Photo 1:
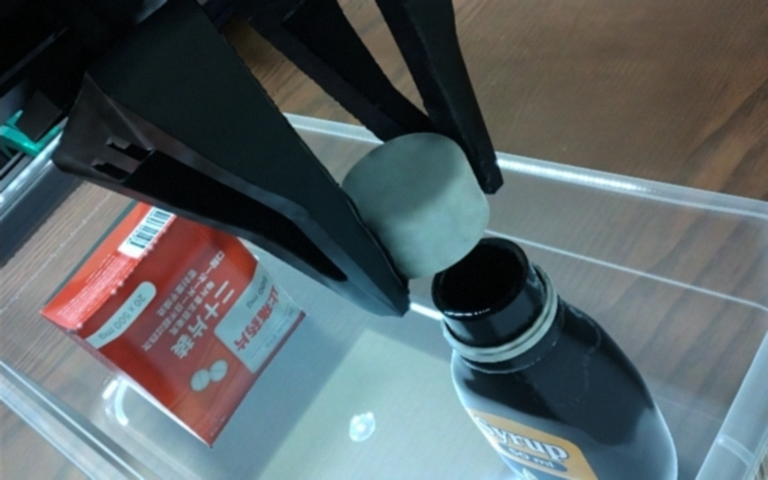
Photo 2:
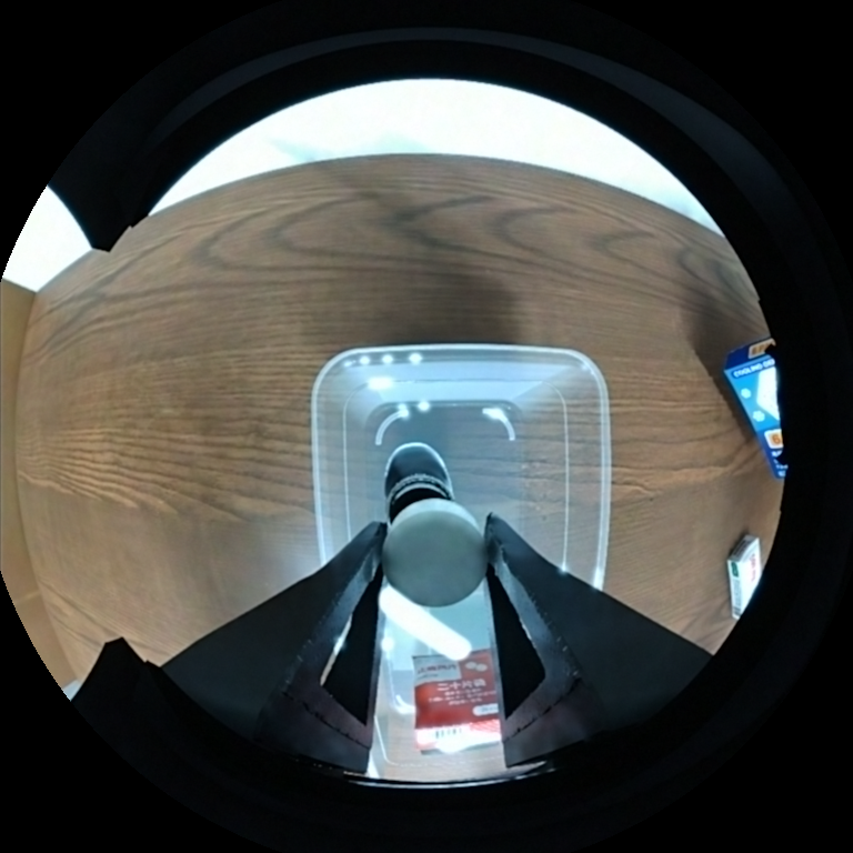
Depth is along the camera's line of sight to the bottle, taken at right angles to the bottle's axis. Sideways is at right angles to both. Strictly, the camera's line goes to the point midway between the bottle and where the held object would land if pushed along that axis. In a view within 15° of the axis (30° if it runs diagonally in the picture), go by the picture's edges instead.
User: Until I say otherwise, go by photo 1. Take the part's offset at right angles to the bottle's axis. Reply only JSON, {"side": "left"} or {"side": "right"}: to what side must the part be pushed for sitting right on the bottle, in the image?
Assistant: {"side": "right"}
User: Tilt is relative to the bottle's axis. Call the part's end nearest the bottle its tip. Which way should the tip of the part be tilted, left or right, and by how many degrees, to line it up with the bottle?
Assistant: Right, 4 degrees
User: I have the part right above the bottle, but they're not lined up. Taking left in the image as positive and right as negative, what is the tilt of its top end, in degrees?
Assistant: -4°
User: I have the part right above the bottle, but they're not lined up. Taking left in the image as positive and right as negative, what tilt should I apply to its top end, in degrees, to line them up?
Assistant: 4°
